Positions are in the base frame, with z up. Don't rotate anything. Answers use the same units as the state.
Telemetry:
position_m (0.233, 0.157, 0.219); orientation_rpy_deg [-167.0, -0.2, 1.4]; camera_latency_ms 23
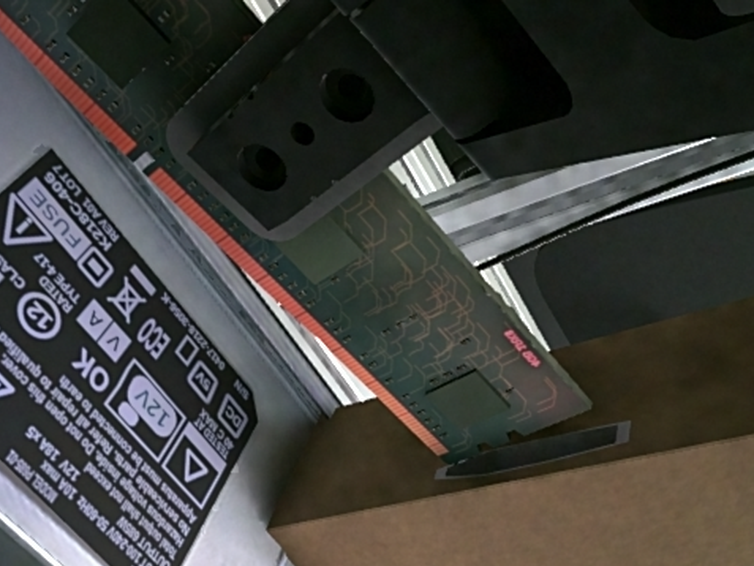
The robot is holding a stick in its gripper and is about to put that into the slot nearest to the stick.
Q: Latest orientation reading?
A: [-167.0, -0.2, 1.4]
